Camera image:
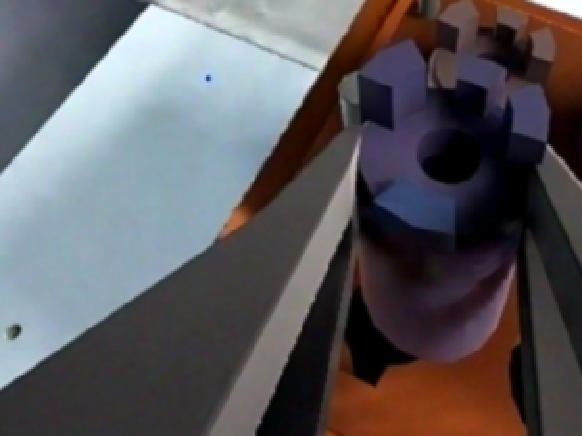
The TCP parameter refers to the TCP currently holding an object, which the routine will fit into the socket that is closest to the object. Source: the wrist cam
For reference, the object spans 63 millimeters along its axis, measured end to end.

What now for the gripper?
Swing the object's back end 7° toward the bottom of the picture, pivoting on its leading end. Move the object 9 mm to the left. Then guide it straight in.
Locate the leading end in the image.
(434, 288)
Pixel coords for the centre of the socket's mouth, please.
(392, 299)
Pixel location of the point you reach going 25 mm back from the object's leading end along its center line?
(438, 232)
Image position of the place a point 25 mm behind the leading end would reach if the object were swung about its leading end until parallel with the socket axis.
(440, 249)
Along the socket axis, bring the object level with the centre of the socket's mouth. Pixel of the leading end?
(432, 302)
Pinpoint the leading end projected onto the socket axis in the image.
(392, 285)
